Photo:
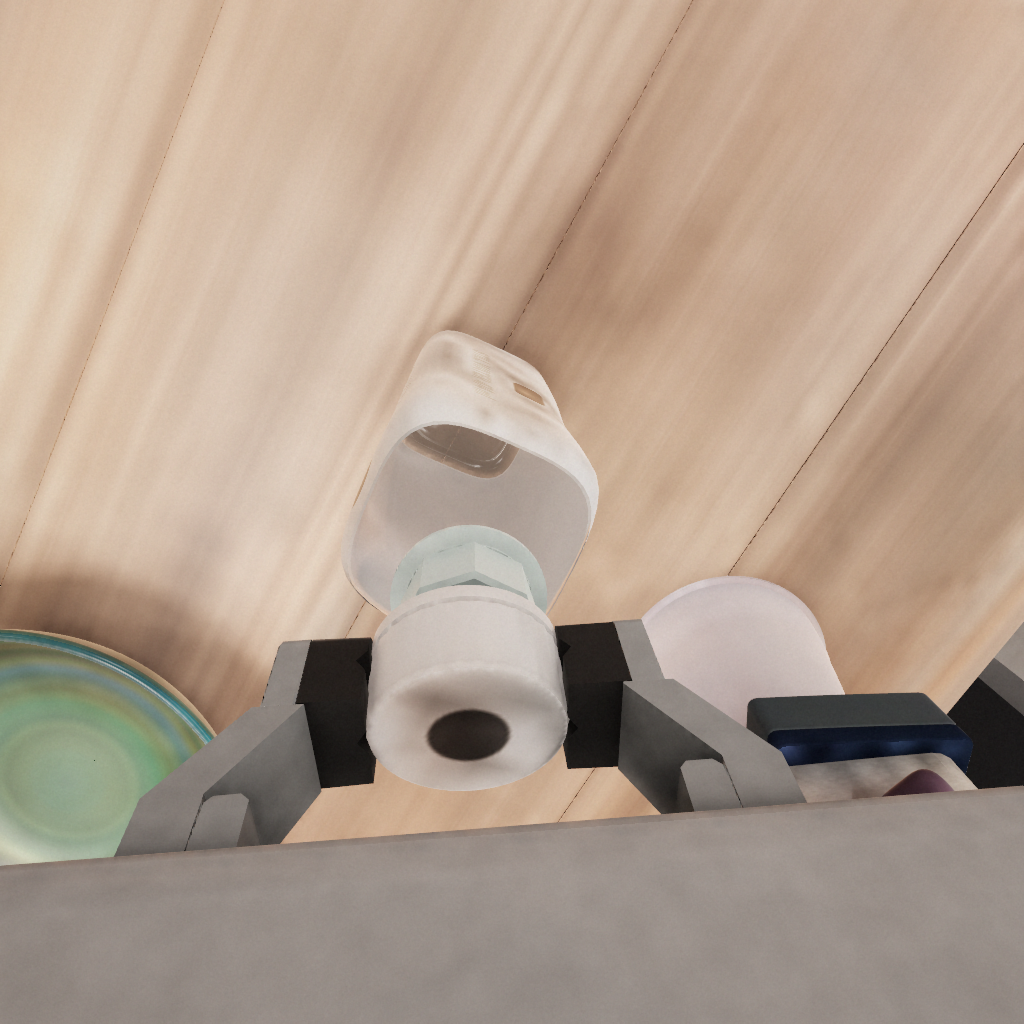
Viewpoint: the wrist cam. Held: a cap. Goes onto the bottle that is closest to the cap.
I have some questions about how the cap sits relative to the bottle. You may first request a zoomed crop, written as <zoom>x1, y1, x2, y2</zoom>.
<zoom>320, 460, 640, 780</zoom>
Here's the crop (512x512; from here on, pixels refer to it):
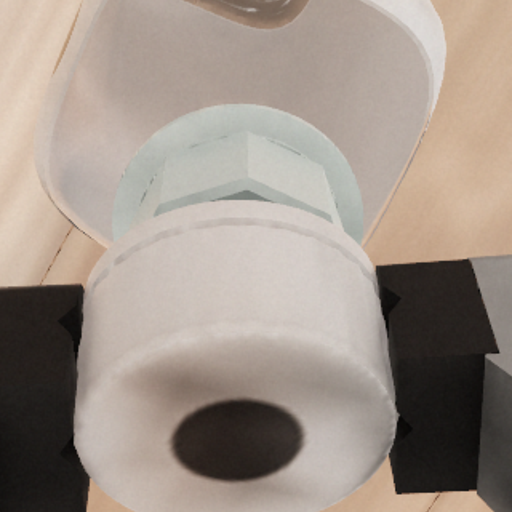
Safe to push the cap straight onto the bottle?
No. Swing the cap's rear end 2° left and 18° to the near side, pivoting on its leading end. Then push it straight on.
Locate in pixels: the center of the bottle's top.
[238, 285]
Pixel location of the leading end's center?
[232, 305]
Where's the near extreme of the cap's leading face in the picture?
[234, 196]
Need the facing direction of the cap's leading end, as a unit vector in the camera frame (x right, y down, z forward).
[-0.08, -0.61, 0.79]
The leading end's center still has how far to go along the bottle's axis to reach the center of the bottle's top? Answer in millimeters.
5.1 mm
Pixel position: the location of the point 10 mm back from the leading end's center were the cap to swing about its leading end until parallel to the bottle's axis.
[232, 355]
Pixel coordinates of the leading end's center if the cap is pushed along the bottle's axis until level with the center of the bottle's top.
[232, 282]
